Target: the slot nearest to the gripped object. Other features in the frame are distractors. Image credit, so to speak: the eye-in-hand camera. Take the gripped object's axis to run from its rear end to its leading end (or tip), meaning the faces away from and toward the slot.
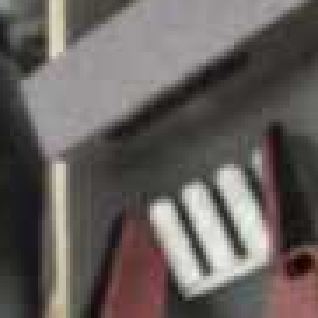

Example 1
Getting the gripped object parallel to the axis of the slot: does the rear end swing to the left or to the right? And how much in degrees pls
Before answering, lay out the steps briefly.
Leading end at (208, 178)
30 mm back along its center line: (246, 266)
If it were straight, that would be at (245, 266)
The difference has a component of 0.8 px to the right
At about 3.27 px/mm, that's 0.8 / 3.27 = 0.2 mm
Its rear end leans asin(0.2 / 30) = 0° that way
Answer: 0°

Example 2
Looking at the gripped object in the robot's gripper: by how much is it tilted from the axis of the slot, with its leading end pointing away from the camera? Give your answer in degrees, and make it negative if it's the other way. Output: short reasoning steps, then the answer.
If it were straight, the gripped object would be seen about 75° from end-on
It's seen about 79° from end-on
Its rear end leans 79 - 75 = 4° further from the camera, so its leading end points nearer to the camera
Answer: -4
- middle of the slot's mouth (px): (175, 100)
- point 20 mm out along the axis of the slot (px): (201, 161)
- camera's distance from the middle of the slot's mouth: 16.3 cm
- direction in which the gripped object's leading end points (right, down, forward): [-0.40, -0.91, 0.15]
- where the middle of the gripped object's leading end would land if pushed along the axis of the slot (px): (185, 123)
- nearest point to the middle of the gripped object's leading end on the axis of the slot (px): (201, 161)
